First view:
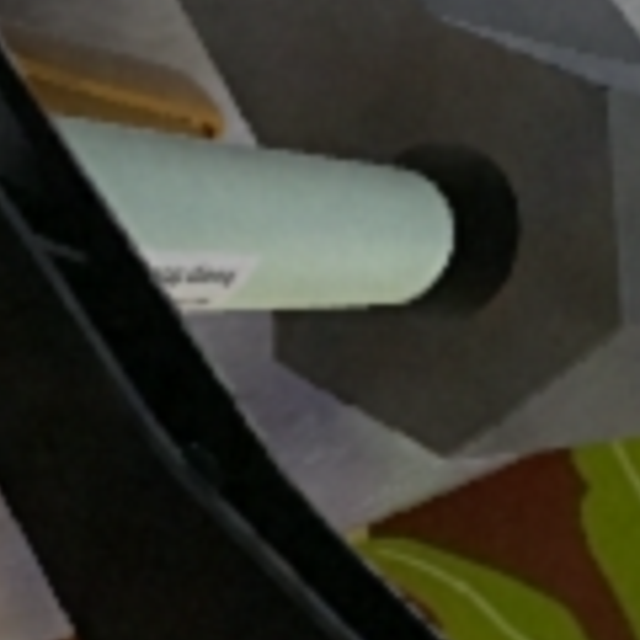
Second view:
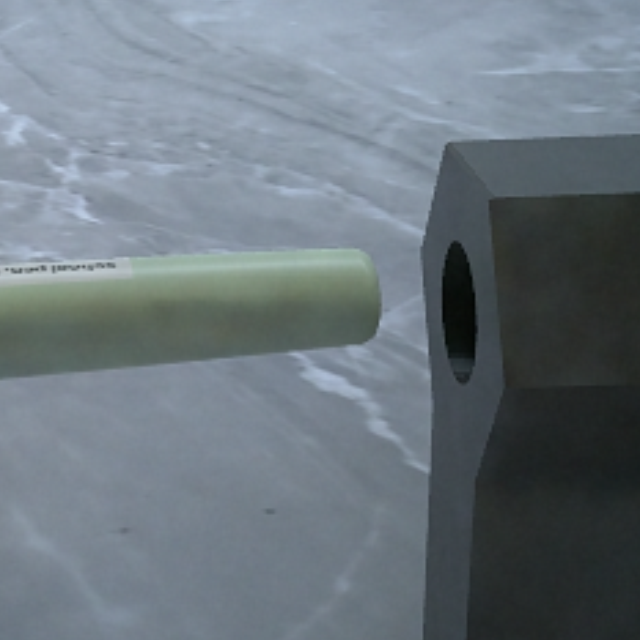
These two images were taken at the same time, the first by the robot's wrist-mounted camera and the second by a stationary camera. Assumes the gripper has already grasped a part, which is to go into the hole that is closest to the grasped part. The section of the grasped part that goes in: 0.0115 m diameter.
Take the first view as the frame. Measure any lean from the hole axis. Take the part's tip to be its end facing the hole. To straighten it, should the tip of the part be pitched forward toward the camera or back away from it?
The tip should be pitched back away from the camera.

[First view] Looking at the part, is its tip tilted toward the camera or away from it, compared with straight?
toward

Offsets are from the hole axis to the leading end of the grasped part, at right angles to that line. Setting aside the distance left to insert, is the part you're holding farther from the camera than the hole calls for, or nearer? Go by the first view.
Nearer
